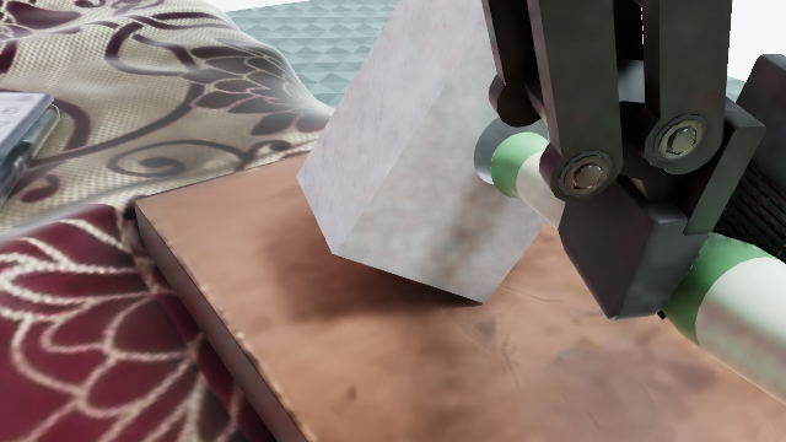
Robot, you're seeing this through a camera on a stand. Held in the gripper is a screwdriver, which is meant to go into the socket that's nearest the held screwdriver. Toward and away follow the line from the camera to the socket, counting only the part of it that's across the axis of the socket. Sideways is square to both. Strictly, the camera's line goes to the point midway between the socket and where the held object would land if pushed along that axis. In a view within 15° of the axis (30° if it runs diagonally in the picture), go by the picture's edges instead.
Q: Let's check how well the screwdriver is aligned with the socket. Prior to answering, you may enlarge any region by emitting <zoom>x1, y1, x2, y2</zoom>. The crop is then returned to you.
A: <zoom>430, 90, 580, 240</zoom>
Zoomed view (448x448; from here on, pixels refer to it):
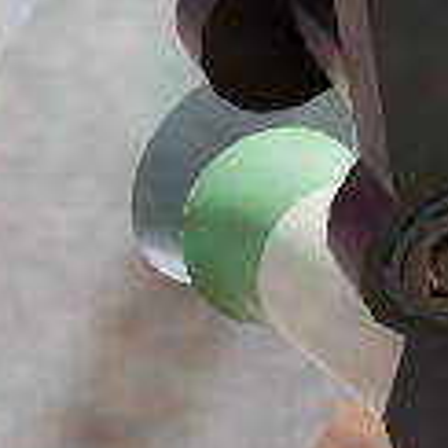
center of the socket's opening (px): [244, 176]
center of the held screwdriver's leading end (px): [266, 220]
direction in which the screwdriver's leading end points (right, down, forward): [-0.22, -0.35, 0.91]
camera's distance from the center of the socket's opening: 14.3 cm
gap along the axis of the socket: 4 mm
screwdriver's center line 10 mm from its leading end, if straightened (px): [338, 287]
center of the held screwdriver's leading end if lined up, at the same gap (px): [272, 202]
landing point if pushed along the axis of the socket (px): [238, 194]

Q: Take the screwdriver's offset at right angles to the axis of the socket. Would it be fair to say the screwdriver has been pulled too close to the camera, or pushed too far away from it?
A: pushed

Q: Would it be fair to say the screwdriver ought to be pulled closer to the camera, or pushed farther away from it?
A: pulled

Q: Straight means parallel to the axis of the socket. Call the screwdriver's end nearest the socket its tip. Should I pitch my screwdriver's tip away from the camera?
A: No.

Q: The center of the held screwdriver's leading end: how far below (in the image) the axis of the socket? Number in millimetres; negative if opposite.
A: 1

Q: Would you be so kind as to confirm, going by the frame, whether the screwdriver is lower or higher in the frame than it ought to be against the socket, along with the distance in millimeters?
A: Lower, 1 mm
